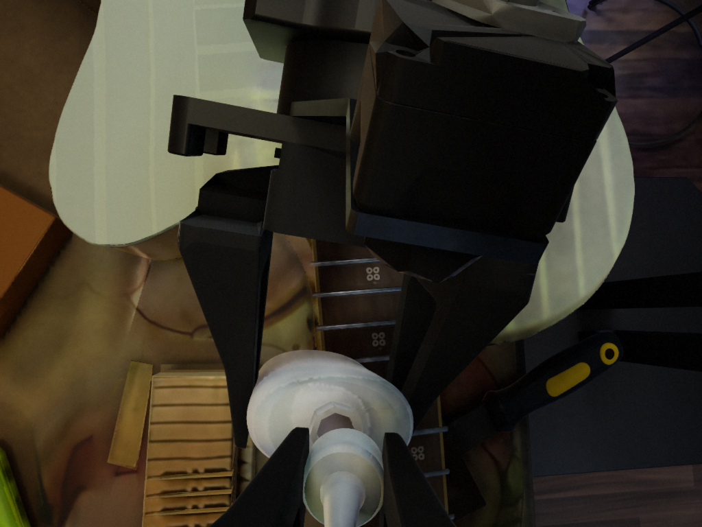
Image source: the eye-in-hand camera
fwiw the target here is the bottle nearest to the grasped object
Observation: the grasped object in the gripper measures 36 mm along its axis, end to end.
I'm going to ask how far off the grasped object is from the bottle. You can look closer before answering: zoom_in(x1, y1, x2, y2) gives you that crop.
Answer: zoom_in(250, 337, 440, 527)
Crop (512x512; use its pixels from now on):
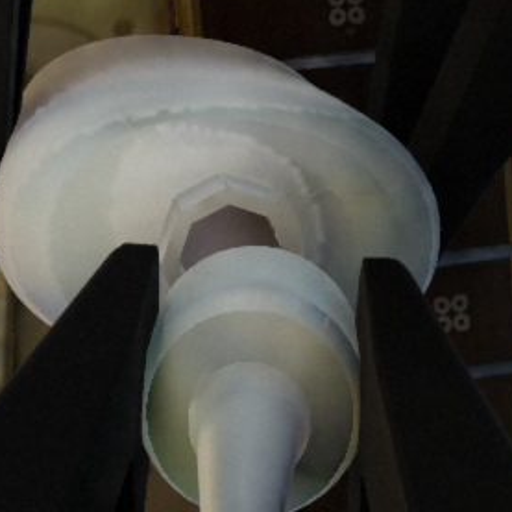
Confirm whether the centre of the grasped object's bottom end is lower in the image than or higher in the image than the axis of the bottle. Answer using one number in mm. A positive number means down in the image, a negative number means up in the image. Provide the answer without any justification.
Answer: 4.1
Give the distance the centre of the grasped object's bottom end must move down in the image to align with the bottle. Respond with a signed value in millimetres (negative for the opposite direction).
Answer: -4.1
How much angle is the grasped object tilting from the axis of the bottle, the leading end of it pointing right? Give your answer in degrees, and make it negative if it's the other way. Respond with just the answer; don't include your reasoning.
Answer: 8.6
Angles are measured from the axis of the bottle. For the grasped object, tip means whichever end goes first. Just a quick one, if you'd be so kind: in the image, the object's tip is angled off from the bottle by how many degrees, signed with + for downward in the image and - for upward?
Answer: -4.9°
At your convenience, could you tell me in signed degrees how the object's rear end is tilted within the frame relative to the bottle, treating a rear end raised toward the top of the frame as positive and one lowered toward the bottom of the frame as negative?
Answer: -4.9°
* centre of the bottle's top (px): (232, 259)
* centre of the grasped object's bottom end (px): (255, 352)
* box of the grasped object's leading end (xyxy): [150, 246, 360, 457]
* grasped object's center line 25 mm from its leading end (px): (241, 508)
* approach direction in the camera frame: [-0.13, 0.10, 0.99]
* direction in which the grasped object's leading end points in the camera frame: [0.02, 0.01, 1.00]
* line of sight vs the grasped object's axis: 20.5°
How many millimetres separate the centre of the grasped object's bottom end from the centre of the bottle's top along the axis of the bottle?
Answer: Unclear when looking along the axis: probably 2 to 16 mm. A side view would help.
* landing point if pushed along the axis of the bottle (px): (236, 307)
